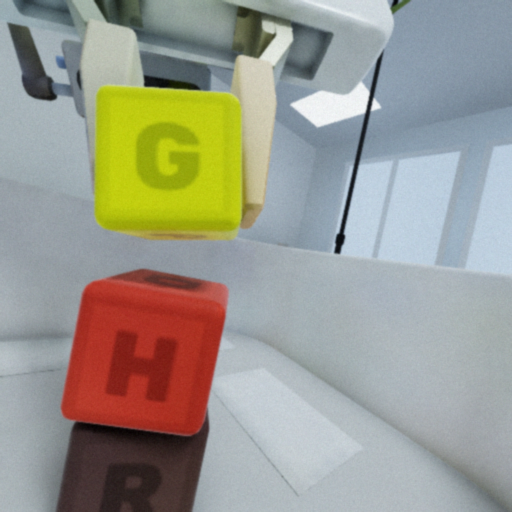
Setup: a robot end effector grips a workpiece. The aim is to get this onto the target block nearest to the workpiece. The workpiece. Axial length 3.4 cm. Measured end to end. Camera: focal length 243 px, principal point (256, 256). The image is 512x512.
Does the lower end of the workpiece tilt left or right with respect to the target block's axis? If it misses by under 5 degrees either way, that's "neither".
right
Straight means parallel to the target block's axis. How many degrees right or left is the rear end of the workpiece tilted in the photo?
11° left.
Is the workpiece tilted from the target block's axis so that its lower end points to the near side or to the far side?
near side
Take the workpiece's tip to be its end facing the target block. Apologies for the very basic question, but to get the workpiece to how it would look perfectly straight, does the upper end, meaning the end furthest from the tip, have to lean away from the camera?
No
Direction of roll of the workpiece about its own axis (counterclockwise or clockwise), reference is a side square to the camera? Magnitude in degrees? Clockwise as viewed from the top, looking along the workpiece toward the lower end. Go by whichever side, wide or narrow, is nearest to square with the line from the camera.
clockwise, 11 degrees
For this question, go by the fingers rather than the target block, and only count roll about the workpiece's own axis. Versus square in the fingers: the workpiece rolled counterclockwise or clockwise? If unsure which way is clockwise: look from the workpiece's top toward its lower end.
clockwise
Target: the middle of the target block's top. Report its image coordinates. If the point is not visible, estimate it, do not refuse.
(173, 282)
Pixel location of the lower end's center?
(182, 236)
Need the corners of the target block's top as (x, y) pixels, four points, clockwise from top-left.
(85, 279), (140, 266), (228, 283), (223, 305)
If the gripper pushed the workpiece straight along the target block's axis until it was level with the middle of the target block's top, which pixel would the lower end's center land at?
(173, 281)
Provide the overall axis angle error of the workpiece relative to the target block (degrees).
12 degrees
